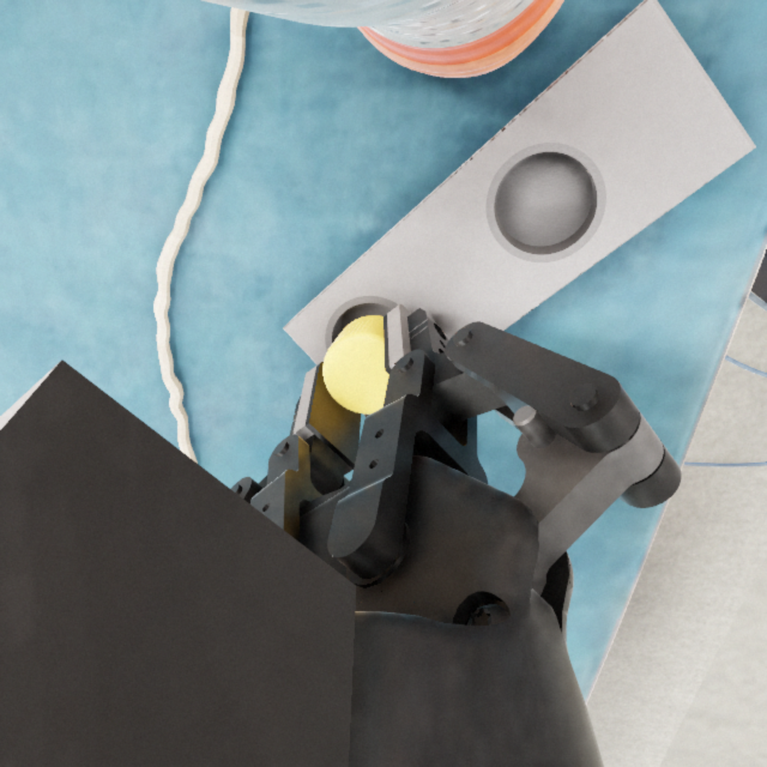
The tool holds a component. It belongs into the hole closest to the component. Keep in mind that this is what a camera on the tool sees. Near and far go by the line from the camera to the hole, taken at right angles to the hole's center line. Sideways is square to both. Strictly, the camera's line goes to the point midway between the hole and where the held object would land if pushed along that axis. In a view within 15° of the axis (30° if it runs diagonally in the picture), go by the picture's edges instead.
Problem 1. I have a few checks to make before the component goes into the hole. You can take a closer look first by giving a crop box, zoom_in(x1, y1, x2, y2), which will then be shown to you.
zoom_in(300, 270, 460, 430)
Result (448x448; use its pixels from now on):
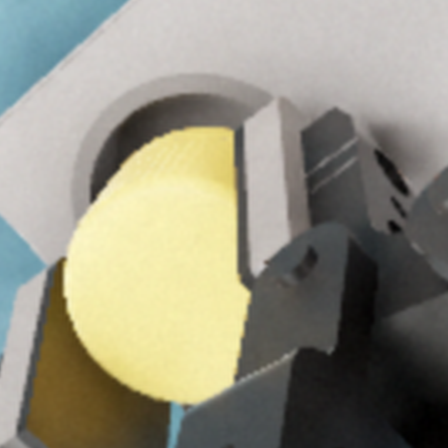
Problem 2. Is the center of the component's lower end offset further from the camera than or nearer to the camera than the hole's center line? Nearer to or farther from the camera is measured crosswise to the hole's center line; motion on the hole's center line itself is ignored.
further
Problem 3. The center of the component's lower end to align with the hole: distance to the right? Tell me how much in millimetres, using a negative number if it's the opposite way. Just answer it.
-3
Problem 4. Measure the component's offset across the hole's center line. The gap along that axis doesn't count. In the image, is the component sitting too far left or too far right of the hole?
Right
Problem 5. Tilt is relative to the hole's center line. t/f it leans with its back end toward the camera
true
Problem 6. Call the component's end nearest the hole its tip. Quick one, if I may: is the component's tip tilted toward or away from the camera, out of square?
Away
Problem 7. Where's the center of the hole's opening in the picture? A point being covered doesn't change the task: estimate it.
(204, 207)
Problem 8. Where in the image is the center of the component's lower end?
(212, 239)
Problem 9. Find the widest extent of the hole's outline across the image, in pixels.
237
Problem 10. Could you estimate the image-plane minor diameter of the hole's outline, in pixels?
214
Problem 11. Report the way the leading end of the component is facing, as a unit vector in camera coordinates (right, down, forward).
[0.17, -0.36, 0.92]
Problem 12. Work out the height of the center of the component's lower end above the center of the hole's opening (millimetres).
3
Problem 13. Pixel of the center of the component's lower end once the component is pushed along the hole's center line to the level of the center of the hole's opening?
(217, 231)
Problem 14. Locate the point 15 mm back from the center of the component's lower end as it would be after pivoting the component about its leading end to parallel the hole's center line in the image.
(185, 287)
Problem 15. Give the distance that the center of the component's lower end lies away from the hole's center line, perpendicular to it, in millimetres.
4
